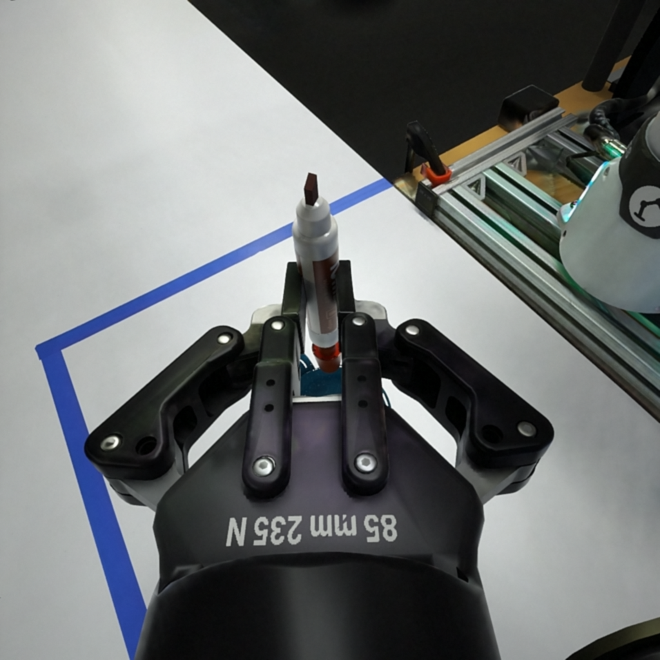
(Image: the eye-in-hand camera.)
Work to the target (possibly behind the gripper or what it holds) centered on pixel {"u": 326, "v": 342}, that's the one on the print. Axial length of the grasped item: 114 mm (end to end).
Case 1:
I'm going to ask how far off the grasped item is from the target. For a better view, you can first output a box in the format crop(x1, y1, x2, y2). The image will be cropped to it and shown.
crop(280, 280, 380, 380)
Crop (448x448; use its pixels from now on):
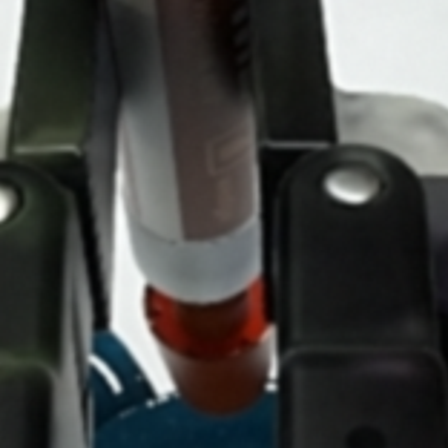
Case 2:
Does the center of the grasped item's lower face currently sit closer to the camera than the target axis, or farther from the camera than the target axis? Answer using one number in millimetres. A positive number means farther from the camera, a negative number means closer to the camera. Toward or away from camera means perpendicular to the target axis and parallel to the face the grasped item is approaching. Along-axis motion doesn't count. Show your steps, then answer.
Bottom at (201, 238), target at (209, 277)
Gap along the axis ≈ 10.2 mm
Pushed straight on, it lands at (206, 278)
Its miss has a component of 0.2 px closer to the camera
Scale that way ≈ 6.61 px/mm
Offset = 0.2 / 6.61 = 0.0 mm
=> 0.0
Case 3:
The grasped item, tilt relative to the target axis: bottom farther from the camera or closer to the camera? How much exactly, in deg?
5 degrees farther
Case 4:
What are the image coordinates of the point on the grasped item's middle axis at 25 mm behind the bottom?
(192, 143)
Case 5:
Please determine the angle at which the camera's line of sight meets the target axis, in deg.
30
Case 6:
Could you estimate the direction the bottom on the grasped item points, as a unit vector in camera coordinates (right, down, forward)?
[0.03, 0.44, 0.90]
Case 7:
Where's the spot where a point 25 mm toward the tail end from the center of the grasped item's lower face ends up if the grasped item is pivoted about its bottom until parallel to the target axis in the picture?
(187, 128)
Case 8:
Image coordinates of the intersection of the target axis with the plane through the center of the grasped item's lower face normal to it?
(204, 238)
